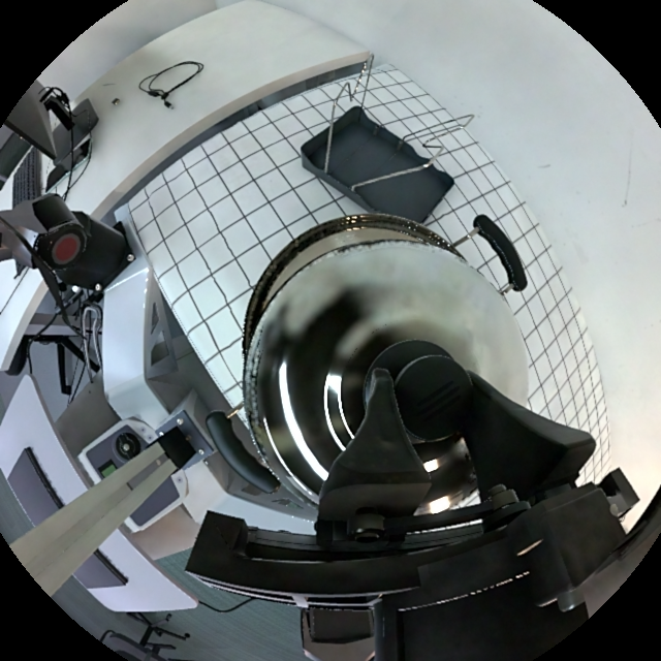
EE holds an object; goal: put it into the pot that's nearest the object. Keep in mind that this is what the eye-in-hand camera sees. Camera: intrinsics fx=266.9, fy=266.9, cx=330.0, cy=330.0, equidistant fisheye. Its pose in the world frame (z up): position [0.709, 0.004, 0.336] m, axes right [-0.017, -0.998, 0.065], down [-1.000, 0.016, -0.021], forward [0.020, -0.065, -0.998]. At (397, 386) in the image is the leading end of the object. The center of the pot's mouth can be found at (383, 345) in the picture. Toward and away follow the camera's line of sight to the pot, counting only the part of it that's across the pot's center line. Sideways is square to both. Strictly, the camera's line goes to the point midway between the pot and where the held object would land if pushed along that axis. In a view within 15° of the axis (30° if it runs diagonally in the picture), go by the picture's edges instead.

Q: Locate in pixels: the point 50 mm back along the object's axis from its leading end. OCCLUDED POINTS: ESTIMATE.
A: (419, 394)

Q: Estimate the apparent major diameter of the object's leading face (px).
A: 285 px

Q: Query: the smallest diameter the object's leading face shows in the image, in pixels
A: 276 px

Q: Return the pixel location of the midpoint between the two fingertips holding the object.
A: (423, 385)

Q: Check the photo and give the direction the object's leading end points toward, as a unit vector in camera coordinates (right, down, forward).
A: [0.02, 0.13, 0.99]

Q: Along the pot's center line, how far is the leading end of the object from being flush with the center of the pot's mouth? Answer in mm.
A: Hard to tell at this size: about 17 to 40 mm. A closer look would settle it.

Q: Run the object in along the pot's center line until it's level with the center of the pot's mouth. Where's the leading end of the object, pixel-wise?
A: (384, 379)

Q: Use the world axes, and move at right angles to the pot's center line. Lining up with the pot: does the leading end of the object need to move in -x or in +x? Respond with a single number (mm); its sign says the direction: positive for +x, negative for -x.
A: 27.3

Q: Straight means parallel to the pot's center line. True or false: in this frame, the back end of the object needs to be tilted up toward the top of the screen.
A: False

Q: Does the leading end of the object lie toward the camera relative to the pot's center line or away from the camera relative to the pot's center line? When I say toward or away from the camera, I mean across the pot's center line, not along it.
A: away

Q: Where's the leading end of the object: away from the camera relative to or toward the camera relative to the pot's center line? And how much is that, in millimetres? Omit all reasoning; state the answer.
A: away, 10.6 mm

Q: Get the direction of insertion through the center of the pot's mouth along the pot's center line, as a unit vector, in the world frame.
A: [0.00, 0.00, -1.00]

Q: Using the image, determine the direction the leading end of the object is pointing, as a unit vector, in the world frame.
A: [-0.11, -0.08, -0.99]

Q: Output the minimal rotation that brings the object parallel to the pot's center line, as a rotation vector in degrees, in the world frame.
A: [5, -6, 0]

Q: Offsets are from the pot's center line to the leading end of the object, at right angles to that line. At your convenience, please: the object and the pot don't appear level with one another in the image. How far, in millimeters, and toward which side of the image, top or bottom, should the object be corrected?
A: Toward the top, 25.1 mm

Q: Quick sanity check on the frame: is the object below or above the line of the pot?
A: Below

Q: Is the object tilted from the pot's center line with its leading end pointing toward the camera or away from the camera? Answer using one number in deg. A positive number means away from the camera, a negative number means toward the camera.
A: 7

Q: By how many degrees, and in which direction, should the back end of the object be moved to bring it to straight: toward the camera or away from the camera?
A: 7°, away from the camera
